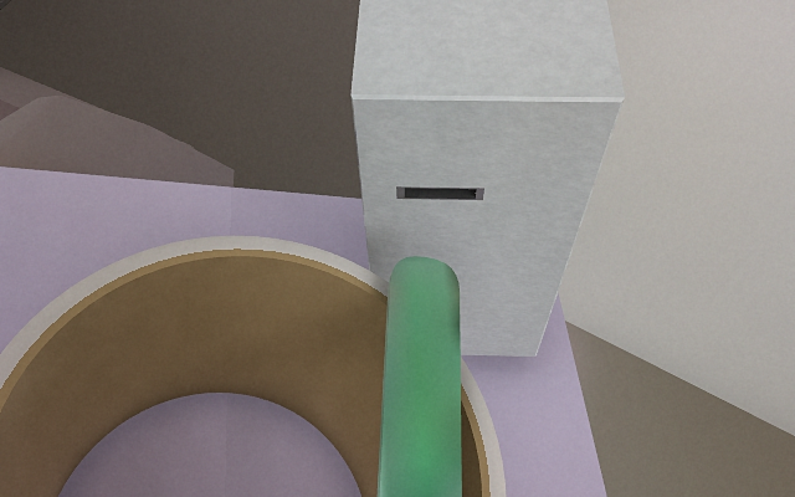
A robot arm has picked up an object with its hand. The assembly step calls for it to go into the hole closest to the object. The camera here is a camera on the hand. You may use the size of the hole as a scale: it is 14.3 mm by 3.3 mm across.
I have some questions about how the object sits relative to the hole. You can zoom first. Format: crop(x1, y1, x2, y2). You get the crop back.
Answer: crop(190, 37, 650, 497)
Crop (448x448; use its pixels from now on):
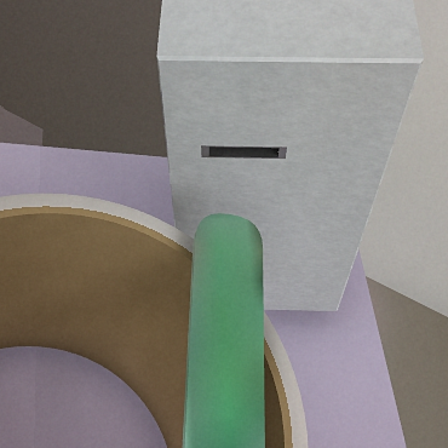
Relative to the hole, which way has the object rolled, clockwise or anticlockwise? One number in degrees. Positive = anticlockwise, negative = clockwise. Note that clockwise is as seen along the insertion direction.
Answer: -14
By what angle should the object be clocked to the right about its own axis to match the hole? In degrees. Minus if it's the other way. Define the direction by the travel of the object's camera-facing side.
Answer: -14
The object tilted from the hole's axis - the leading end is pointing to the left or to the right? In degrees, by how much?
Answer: 0 degrees
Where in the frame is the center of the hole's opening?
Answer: (243, 152)
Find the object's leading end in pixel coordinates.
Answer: (228, 217)
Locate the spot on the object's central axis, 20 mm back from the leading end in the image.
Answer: (226, 313)
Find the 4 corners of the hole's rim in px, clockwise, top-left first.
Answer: (208, 146), (279, 147), (278, 157), (208, 156)
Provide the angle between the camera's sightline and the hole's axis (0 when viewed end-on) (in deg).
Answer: 53
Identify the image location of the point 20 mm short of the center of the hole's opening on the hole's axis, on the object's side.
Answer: (243, 236)
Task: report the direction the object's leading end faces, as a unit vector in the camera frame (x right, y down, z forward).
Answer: [0.04, -0.84, 0.54]
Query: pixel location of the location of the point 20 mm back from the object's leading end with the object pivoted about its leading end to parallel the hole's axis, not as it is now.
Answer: (226, 313)
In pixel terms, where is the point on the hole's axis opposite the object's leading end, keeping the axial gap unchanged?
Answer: (243, 218)
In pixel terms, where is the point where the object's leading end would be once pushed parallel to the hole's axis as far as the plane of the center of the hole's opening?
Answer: (229, 150)
